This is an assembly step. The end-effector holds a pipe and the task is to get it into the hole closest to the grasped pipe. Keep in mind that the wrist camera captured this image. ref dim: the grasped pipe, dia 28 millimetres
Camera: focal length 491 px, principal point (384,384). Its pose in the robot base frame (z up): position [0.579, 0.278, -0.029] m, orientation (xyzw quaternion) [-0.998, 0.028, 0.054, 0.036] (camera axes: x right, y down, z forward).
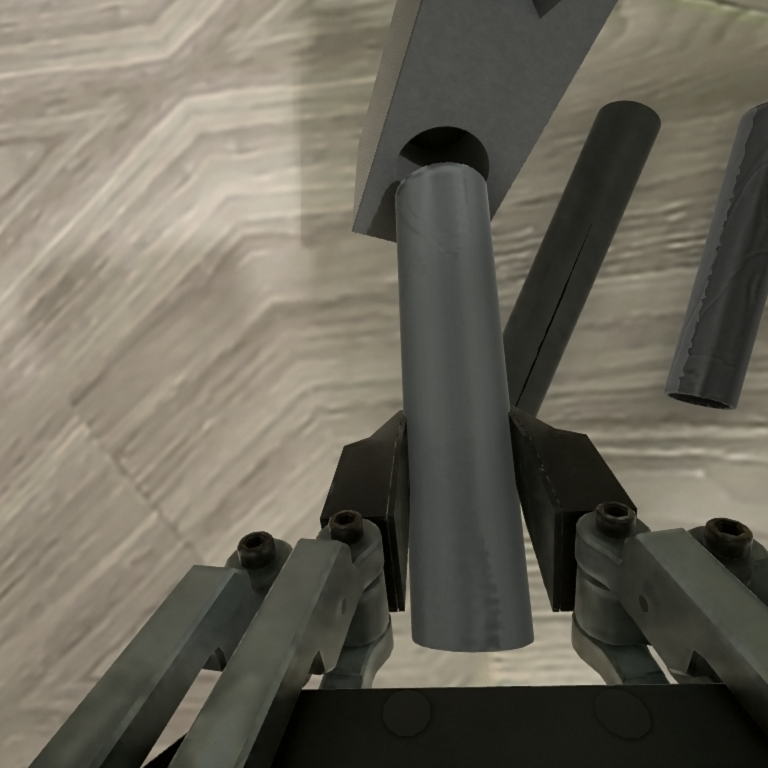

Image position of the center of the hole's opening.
(441,173)
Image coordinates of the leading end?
(440,194)
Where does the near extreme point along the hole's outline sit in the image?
(437,126)
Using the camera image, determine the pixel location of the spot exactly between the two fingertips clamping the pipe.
(455,416)
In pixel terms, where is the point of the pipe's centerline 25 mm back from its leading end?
(445,266)
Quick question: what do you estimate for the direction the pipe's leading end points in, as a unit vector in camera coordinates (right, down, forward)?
[-0.03, -0.95, 0.30]
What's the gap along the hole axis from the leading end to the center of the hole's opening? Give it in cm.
0.58 cm
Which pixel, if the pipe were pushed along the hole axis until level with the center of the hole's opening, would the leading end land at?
(439,183)
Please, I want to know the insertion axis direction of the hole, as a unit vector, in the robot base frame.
[0.00, 0.86, -0.50]
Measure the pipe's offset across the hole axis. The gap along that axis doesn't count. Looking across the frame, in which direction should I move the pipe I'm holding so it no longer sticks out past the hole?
To the right.
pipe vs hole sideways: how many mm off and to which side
0.8 mm, left
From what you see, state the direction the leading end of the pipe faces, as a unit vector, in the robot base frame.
[0.00, 0.97, -0.23]
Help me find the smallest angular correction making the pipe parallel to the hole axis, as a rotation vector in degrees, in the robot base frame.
[-17, 0, 0]
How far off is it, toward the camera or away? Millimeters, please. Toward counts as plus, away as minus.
-3.3 mm
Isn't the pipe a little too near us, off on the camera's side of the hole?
No
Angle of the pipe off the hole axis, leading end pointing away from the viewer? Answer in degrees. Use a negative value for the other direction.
-17
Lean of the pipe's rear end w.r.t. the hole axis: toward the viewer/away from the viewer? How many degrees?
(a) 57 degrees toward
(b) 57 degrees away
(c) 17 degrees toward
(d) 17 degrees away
d
